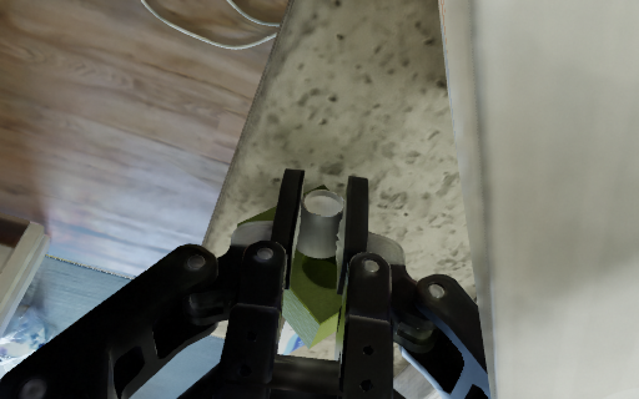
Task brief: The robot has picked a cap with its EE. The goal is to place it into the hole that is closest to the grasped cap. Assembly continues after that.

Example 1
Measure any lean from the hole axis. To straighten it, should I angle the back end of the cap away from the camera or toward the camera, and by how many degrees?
Toward the camera, 7 degrees
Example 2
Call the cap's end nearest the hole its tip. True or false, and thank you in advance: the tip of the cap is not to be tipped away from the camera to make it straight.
False
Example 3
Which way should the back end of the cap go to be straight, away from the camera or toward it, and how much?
Toward the camera, 7 degrees.
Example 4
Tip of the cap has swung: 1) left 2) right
2
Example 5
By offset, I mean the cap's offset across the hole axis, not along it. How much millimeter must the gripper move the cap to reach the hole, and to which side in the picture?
7 mm to the right
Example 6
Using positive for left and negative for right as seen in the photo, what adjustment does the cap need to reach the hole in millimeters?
-7 mm
